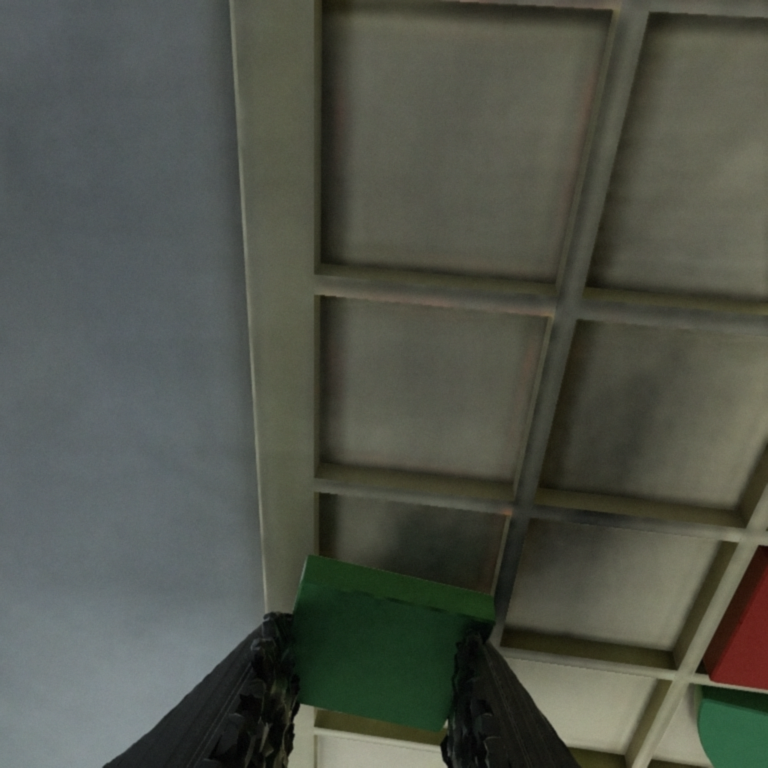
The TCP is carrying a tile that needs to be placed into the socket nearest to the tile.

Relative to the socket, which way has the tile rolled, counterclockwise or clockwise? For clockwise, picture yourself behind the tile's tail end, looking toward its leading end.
Clockwise
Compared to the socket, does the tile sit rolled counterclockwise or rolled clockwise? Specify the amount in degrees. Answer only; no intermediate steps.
11° clockwise
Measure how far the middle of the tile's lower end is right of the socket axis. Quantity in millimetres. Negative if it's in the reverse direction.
-2.3
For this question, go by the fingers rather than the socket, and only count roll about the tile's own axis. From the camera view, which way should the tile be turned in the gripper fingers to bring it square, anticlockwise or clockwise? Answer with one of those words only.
anticlockwise
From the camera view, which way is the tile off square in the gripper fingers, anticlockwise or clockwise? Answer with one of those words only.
clockwise
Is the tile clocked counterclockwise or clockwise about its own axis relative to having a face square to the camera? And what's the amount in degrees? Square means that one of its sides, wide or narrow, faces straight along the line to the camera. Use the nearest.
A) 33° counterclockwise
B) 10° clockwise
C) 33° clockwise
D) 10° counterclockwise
B
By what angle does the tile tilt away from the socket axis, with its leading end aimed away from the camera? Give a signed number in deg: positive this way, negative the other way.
+1
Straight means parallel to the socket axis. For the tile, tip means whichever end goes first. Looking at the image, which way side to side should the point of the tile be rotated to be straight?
Right
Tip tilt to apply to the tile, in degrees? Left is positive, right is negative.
-3°
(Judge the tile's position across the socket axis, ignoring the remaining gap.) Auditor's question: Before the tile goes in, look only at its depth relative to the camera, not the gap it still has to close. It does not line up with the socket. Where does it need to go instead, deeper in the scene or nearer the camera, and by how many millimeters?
Nearer the camera, 5.6 mm
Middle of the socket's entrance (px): (404, 572)
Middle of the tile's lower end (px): (379, 634)
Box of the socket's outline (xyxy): [312, 489, 512, 645]
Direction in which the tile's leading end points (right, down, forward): [0.07, -0.51, 0.86]
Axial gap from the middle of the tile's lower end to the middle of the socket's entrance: 7.0 mm
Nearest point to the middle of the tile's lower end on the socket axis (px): (399, 611)
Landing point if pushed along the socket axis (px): (385, 595)
